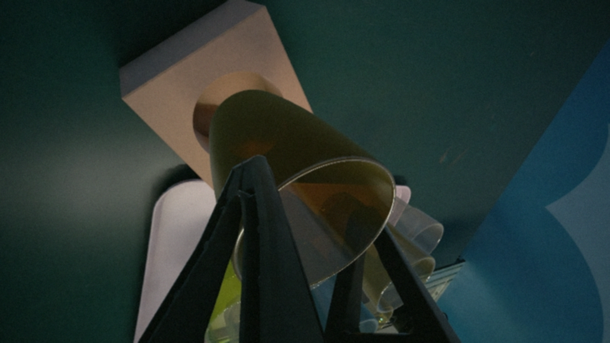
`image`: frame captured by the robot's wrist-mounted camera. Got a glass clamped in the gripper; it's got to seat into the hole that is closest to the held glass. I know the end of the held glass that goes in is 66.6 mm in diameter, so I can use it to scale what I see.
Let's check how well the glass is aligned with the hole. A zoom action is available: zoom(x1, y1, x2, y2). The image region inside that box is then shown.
zoom(80, 20, 370, 310)
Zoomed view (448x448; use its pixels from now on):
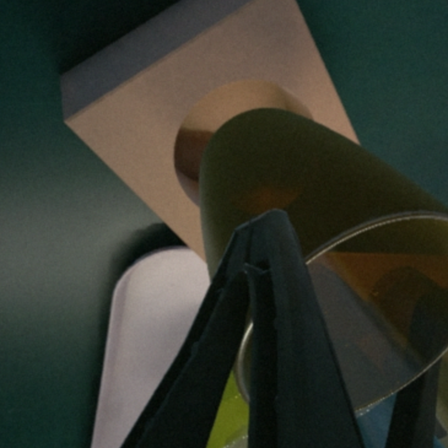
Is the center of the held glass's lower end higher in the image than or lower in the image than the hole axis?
higher
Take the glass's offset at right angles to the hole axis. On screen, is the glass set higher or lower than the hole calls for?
higher
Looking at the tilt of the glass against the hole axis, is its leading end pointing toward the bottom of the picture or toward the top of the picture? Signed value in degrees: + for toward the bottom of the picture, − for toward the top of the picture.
-3
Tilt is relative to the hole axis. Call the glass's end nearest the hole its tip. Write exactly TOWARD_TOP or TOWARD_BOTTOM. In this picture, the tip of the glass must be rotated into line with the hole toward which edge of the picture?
TOWARD_BOTTOM
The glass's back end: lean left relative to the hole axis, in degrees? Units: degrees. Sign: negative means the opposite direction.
+3
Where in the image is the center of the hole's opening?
(251, 155)
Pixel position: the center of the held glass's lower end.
(262, 165)
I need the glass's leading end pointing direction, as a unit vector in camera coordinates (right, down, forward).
[-0.44, -0.56, 0.70]
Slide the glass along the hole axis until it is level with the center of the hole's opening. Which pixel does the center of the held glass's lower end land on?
(248, 149)
